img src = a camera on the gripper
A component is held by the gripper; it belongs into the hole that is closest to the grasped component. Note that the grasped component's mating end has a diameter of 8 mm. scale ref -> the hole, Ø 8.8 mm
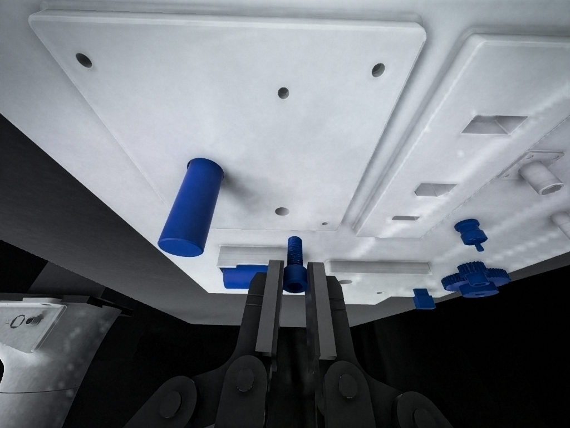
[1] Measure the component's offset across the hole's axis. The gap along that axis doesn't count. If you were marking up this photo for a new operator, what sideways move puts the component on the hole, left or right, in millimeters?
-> Left, 7.5 mm
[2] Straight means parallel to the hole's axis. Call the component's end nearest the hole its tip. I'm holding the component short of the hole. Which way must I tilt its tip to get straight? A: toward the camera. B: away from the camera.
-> A
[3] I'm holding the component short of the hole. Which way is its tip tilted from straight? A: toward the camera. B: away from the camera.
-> B
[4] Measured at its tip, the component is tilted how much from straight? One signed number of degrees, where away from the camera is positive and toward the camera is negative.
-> +14.6°
